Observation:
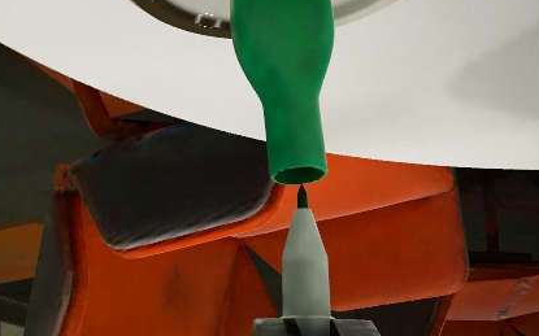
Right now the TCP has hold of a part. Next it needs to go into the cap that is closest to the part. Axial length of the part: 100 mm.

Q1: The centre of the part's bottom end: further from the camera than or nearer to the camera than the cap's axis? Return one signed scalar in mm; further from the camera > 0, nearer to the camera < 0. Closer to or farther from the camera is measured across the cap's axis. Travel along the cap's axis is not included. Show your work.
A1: Leading end at [301, 182], cap at [299, 175]
Gap along the axis ≈ 1.4 mm
Pushed straight in, it lands at [300, 175]
Its miss has a component of 0.1 px nearer to the camera
Scale that way ≈ 1.77 px/mm
Offset = 0.1 / 1.77 = 0.1 mm
So: -0.1
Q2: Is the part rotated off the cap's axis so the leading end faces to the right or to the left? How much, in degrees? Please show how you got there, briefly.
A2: Leading end at [301, 182]
20 mm back along its center line: [305, 291]
If it were straight, that would be at [313, 288]
The difference has a component of 8.3 px to the left
At about 5.63 px/mm, that's 8.3 / 5.63 = 1.5 mm
Its back end leans asin(1.5 / 20) = 4° that way, so its leading end points to the right
So: right, 4 degrees
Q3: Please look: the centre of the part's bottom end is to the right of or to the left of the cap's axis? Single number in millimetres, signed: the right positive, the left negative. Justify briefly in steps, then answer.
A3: Leading end at [301, 182], cap at [299, 175]
Gap along the axis ≈ 1.4 mm
Pushed straight in, it lands at [300, 175]
Its miss has a component of 1.8 px to the right
Scale that way ≈ 5.41 px/mm
Offset = 1.8 / 5.41 = 0.3 mm
So: +0.3
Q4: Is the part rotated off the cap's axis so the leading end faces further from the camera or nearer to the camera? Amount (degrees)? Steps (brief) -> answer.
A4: Leading end at [301, 182]
20 mm back along its center line: [305, 291]
If it were straight, that would be at [313, 288]
The difference has a component of 3.9 px further from the camera
At about 1.23 px/mm, that's 3.9 / 1.23 = 3.2 mm
Its back end leans asin(3.2 / 20) = 9° that way, so its leading end points nearer to the camera
So: nearer, 9 degrees
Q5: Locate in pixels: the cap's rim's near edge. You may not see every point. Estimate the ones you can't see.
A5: [298, 167]
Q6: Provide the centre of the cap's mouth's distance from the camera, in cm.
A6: 17.9 cm
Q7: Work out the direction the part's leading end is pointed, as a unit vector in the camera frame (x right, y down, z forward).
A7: [0.01, -0.97, 0.24]
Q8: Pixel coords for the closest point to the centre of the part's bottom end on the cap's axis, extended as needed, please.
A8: [299, 182]
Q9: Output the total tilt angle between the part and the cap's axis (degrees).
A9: 10 degrees
